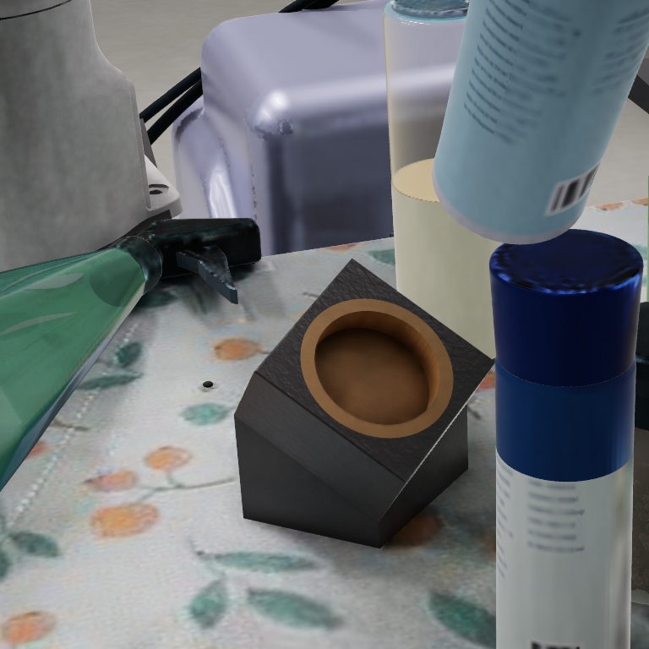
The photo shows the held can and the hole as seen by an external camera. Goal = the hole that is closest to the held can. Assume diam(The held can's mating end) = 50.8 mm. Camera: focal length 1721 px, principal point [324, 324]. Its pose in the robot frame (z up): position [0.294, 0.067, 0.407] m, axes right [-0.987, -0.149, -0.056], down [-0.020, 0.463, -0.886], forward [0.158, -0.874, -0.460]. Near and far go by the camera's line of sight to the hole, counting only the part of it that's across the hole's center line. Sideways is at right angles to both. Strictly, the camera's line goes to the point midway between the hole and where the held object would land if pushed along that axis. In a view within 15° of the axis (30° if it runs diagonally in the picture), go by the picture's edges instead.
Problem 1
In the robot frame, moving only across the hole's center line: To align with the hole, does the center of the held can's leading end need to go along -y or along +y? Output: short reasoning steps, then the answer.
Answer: Move right ≈ -6.8 mm, along [-0.87, 0.15, -0.48]
Move to the far side ≈ 17.8 mm, along [-0.33, -0.88, 0.33]
y: -6.8 × 0.15 + 17.8 × -0.88 = -16.7 mm
Answer: -y

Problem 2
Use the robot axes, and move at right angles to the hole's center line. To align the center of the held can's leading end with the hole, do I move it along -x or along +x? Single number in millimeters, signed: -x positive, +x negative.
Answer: 0.1

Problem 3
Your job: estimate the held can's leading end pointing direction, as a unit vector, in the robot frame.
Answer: [0.22, -0.45, -0.87]

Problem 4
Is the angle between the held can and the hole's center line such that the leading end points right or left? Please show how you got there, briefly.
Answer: Leading end at [509, 181]
50 mm back along its center line: [541, 76]
If it were straight, that would be at [567, 85]
The difference has a component of 26.8 px left
At about 3.36 px/mm, that's 26.8 / 3.36 = 8.0 mm
Its tail end leans asin(8.0 / 50) = 9° that way, so its leading end points right
Answer: Right

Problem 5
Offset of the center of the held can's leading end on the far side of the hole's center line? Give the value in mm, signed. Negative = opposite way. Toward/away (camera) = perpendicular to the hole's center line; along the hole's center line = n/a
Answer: -17.8

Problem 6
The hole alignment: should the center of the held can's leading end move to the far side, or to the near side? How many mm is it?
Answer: Far side, 17.8 mm

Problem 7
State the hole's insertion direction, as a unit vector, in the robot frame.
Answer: [0.38, -0.45, -0.81]

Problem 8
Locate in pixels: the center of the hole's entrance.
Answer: [377, 366]

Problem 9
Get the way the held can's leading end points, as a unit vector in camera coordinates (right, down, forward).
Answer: [-0.10, 0.56, 0.82]

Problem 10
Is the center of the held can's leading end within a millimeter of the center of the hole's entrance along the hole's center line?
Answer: No

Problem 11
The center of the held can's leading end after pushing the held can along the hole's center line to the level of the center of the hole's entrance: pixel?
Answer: [373, 407]
